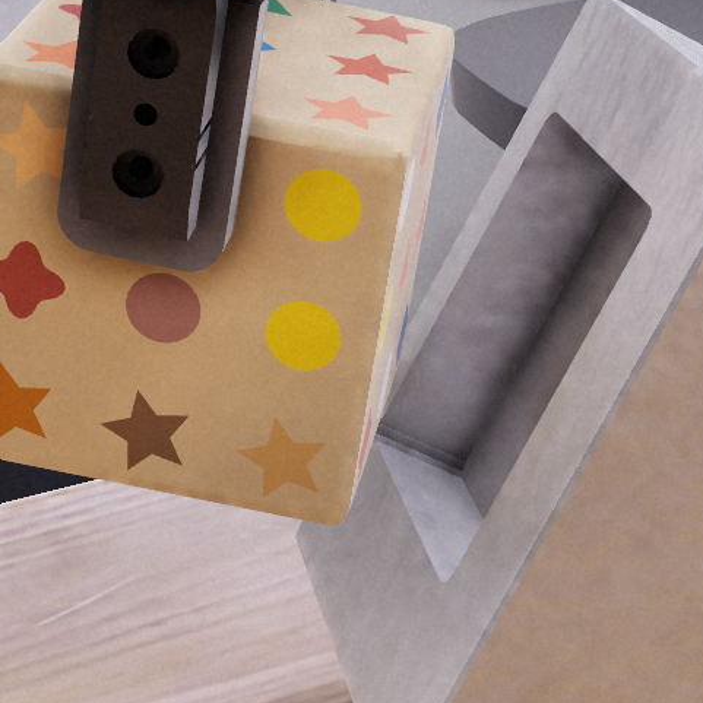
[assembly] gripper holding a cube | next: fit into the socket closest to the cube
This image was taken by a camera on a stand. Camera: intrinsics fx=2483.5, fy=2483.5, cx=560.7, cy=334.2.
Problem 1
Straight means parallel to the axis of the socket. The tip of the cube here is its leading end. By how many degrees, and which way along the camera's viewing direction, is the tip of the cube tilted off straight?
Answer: 21° toward the camera
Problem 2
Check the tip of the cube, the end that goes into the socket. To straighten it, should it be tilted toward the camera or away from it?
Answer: Away from it
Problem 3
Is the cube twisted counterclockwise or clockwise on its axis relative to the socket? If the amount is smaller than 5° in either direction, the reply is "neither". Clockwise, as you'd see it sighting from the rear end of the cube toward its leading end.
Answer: clockwise
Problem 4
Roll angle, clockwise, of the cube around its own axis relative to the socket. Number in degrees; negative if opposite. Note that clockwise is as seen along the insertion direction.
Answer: 11
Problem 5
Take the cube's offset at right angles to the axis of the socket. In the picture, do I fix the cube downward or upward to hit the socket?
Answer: Fix it downward in the picture.
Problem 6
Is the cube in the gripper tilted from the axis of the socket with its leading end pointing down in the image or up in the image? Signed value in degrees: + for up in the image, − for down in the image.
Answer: 14
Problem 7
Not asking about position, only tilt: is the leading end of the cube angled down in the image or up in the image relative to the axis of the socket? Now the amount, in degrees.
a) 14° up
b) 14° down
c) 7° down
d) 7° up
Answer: a
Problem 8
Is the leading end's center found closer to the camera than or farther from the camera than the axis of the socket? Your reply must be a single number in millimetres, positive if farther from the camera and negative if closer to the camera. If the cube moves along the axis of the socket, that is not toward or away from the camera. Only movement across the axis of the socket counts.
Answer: 4.4
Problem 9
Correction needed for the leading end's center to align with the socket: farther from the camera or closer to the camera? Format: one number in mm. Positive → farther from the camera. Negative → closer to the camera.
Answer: -4.4
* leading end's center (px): (404, 269)
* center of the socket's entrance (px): (501, 333)
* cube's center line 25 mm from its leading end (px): (234, 234)
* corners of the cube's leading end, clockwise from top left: (459, 26), (401, 363), (344, 532), (408, 152)
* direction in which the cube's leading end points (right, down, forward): [0.98, 0.20, 0.00]
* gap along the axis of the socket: 16.1 mm
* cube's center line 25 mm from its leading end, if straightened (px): (250, 196)
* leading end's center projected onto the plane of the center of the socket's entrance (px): (500, 314)
